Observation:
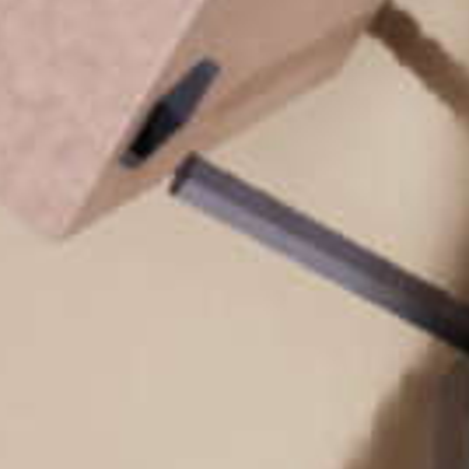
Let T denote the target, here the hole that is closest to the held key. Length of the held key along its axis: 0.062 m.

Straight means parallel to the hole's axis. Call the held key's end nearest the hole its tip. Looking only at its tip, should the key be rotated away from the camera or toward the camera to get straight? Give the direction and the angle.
Away from the camera, 30°
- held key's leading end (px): (182, 173)
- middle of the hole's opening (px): (170, 114)
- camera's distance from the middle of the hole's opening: 16.5 cm
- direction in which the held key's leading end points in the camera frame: [-0.80, -0.49, -0.34]
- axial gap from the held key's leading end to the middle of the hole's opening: 4 mm
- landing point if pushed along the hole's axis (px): (149, 147)
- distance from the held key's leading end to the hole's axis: 4 mm
